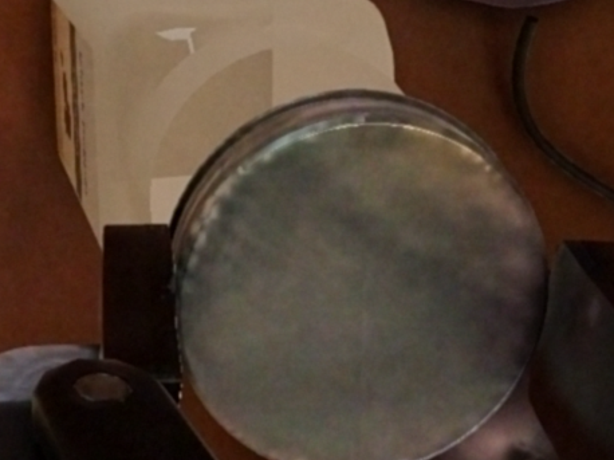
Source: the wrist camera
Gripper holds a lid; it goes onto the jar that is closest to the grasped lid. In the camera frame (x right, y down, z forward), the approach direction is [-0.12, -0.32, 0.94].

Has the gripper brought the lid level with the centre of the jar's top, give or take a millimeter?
No

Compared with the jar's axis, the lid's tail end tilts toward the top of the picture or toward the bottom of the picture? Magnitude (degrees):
0°
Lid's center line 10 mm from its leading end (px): (359, 300)
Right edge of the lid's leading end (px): (529, 272)
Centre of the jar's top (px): (291, 191)
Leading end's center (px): (343, 273)

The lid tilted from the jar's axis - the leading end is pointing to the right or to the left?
Right
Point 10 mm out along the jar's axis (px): (312, 212)
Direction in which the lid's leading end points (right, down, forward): [-0.01, -0.32, 0.95]

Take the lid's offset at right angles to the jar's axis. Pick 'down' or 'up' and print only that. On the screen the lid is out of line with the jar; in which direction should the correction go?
up

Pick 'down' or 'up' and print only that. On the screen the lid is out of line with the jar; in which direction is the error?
down
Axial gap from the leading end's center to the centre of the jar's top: 20.0 mm
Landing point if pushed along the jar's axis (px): (298, 225)
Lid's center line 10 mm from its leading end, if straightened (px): (369, 301)
